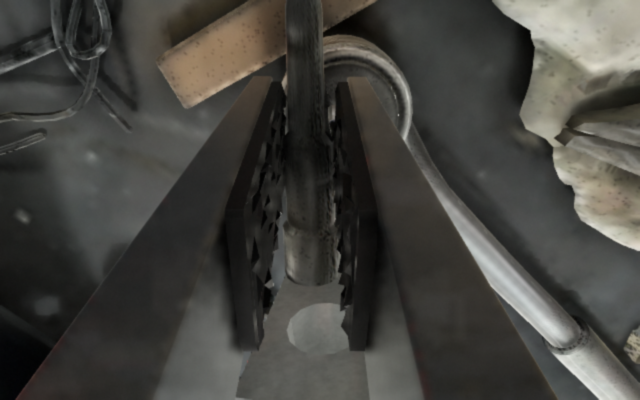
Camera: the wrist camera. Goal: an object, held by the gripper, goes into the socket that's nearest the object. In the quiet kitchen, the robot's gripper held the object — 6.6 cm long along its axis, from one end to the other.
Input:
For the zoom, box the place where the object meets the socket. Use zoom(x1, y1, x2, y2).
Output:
zoom(80, 20, 460, 400)
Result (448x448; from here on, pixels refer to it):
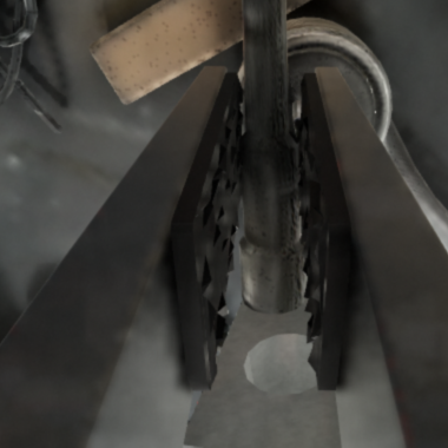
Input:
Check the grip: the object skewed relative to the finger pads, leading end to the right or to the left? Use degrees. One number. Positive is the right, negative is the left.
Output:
1
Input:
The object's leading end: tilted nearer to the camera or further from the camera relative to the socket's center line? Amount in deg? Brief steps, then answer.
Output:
Leading end at (273, 295)
50 mm back along its center line: (266, 52)
If it were straight, that would be at (244, 53)
The difference has a component of 0.6 px nearer to the camera
At about 0.97 px/mm, that's 0.6 / 0.97 = 0.6 mm
Its tail end leans asin(0.6 / 50) = 1° that way, so its leading end points further from the camera
Answer: further, 1°
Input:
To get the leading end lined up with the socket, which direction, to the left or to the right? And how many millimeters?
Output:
right, 1.3 mm
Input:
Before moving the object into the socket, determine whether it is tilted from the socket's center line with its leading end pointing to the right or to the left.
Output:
left
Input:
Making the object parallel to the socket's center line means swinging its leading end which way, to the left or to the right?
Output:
right
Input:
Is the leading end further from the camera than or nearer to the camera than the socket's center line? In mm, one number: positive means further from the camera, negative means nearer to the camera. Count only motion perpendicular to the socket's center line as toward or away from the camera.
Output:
5.2
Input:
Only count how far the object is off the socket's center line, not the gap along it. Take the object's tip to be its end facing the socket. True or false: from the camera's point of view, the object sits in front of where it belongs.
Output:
False
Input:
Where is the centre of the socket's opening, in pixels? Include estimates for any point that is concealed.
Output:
(287, 361)
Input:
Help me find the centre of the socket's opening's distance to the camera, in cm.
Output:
11.0 cm
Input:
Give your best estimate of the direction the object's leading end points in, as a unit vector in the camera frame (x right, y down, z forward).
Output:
[0.02, 0.89, 0.46]
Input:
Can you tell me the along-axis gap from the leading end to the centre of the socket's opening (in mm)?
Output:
14.2 mm
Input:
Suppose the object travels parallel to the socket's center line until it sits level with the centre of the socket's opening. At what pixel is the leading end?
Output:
(279, 346)
